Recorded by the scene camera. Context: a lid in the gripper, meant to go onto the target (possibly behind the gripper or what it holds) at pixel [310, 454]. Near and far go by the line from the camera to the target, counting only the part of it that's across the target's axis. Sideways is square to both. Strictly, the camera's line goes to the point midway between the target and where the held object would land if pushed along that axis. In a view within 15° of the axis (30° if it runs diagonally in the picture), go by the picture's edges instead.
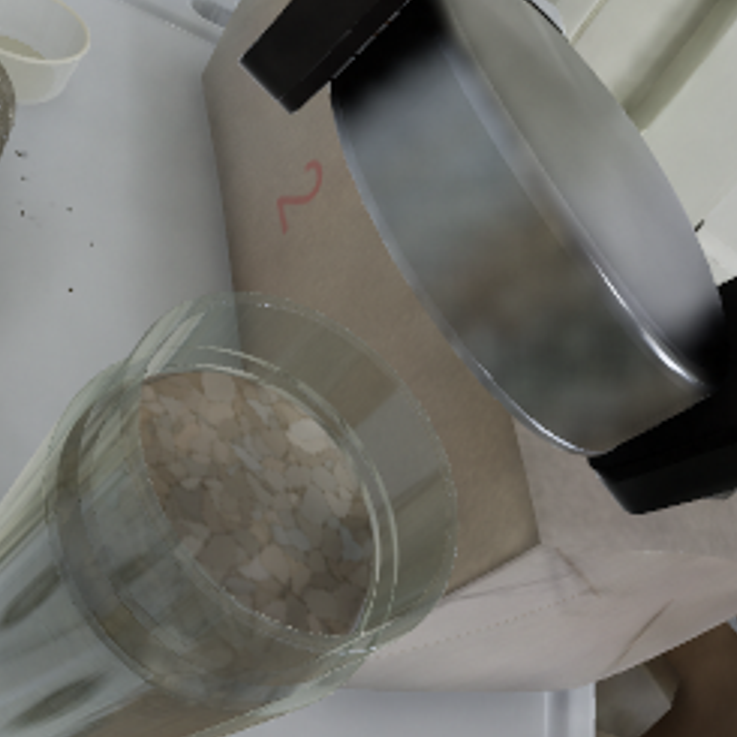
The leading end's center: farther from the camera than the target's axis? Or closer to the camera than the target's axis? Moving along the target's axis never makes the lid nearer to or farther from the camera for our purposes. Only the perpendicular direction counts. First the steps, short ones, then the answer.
Leading end at [500, 229], target at [310, 454]
Gap along the axis ≈ 22.1 mm
Pushed straight on, it lands at [369, 366]
Its miss has a component of 102.4 px farther from the camera
Scale that way ≈ 6.37 px/mm
Offset = 102.4 / 6.37 = 16.1 mm
Answer: farther
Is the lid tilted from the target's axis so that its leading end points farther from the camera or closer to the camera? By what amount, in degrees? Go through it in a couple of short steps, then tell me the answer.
Leading end at [500, 229]
10 mm back along its center line: [581, 168]
If it were straight, that would be at [567, 153]
The difference has a component of 1.5 px farther from the camera
At about 3.25 px/mm, that's 1.5 / 3.25 = 0.5 mm
Its tail end leans asin(0.5 / 10) = 3° that way, so its leading end points closer to the camera
Answer: 3° closer
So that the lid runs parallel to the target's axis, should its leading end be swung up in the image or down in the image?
down
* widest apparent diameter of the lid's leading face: 485 px
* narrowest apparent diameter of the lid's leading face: 178 px
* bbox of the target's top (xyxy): [120, 288, 458, 654]
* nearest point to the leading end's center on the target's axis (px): [462, 311]
